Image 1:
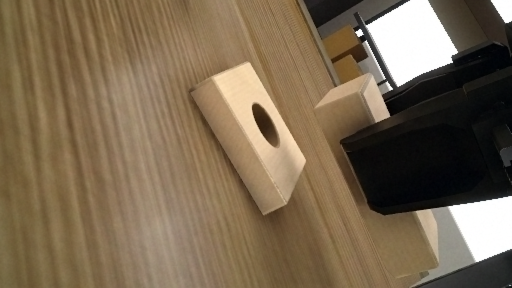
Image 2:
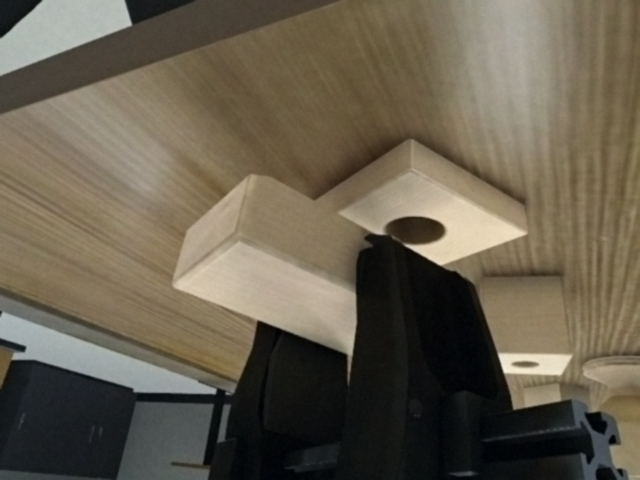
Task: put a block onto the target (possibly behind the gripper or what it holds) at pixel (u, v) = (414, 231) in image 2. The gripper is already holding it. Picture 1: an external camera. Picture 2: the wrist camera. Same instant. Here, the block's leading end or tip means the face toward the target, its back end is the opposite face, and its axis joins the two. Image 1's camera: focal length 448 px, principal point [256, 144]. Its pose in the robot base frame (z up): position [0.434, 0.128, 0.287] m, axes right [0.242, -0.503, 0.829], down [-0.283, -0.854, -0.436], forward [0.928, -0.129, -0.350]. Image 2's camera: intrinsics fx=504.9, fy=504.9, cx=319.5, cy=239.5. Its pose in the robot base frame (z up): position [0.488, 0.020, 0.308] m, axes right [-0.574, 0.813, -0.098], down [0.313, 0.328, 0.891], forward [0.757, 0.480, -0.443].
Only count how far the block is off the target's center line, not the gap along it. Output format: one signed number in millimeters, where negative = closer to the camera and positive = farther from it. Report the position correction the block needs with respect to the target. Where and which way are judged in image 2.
23
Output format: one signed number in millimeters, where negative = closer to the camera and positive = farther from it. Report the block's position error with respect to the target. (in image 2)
-23
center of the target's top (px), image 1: [266, 124]
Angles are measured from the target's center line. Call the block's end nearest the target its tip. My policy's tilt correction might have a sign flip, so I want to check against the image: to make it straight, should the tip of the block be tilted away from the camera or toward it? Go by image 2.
The tip should be tilted toward the camera.
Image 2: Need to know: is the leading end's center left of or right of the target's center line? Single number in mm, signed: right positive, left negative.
-22
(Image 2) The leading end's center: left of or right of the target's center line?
left
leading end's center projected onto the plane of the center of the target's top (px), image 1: [308, 203]
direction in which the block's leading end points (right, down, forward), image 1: [-0.84, 0.35, 0.42]
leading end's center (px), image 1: [357, 181]
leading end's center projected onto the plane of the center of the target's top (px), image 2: [336, 186]
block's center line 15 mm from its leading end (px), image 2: [323, 311]
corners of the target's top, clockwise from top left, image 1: [210, 75], [248, 59], [307, 161], [288, 206]
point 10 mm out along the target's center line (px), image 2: [414, 263]
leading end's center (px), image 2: [329, 253]
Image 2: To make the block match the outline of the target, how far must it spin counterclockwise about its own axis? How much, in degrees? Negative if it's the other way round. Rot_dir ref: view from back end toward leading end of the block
1
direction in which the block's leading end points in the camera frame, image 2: [0.10, -0.84, 0.54]
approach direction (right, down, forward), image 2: [0.10, -0.89, 0.44]
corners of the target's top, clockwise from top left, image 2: [306, 229], [409, 167], [531, 234], [418, 275]
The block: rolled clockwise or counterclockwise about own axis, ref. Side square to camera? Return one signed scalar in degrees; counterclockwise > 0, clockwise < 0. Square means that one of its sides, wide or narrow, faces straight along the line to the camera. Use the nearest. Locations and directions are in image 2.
-34
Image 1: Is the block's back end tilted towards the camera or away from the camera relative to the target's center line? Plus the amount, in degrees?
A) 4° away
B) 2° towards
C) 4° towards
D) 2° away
C
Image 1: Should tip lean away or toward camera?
toward
